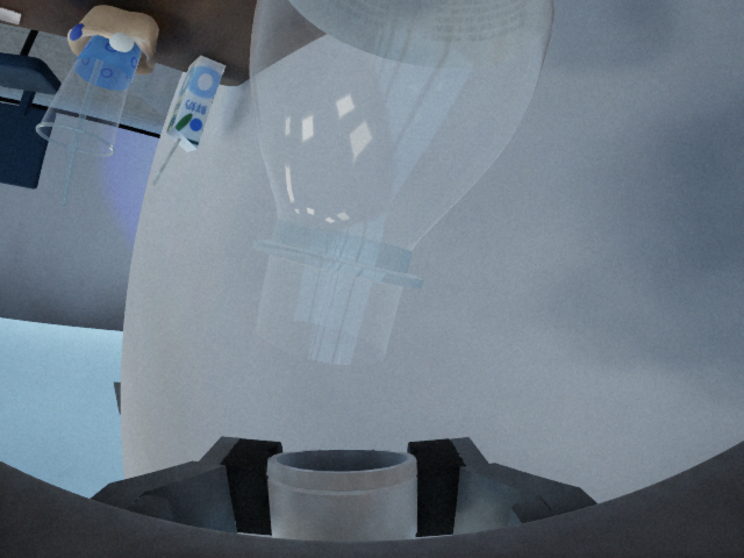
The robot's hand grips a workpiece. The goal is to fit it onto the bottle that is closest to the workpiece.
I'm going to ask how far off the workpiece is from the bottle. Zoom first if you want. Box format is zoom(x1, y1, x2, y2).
zoom(150, 98, 610, 558)
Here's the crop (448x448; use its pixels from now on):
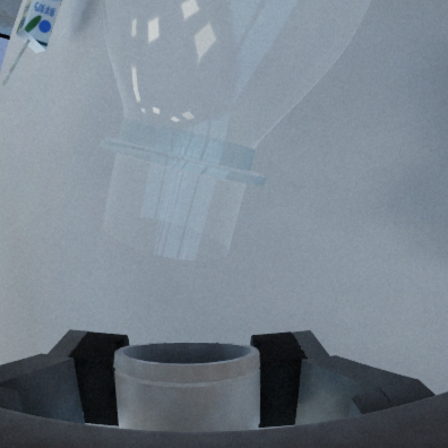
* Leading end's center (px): (186, 351)
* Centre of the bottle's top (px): (181, 166)
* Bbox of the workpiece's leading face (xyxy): [113, 341, 260, 365]
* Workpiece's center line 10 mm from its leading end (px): (188, 394)
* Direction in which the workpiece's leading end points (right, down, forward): [-0.02, -0.95, 0.32]
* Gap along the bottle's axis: 38 mm
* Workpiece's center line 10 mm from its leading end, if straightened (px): (177, 385)
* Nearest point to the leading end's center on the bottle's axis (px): (144, 333)
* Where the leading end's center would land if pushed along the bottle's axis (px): (231, 179)
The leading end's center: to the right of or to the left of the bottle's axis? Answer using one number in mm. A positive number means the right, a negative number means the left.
10
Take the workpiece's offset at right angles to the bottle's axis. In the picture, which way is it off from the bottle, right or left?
right
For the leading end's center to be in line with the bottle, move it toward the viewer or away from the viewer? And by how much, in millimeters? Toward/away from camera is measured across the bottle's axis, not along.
Unclear from this view: probably between 1 mm away and 11 mm away. A closer look or another angle would help.
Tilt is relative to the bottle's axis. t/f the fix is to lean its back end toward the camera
false
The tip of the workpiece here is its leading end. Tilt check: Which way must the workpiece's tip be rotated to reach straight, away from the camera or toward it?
The tip must be rotated 23.6° toward the camera.
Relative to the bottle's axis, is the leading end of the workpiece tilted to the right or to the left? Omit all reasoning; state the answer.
Left
